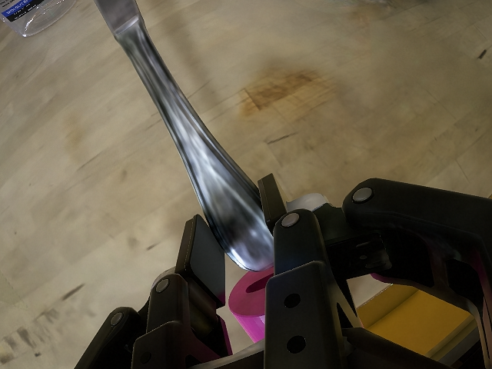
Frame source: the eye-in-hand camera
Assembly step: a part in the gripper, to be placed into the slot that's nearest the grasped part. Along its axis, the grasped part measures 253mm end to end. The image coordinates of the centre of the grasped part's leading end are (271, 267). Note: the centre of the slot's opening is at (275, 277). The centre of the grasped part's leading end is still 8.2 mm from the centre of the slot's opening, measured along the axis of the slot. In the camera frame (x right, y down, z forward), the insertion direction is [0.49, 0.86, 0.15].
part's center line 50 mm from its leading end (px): (210, 168)
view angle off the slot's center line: 63.6°
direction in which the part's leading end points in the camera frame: [0.50, 0.85, 0.15]
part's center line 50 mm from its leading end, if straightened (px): (212, 167)
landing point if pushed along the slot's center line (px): (280, 281)

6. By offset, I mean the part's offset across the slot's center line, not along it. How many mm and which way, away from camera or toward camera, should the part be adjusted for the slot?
6.1 mm away from the camera.

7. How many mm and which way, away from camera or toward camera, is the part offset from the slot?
6.1 mm toward the camera.

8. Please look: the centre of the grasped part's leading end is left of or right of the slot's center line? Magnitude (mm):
right, 0.6 mm

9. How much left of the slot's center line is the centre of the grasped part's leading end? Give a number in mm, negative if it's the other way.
-0.6

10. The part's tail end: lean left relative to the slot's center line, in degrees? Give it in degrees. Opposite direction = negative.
+1.1
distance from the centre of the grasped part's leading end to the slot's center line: 6.1 mm
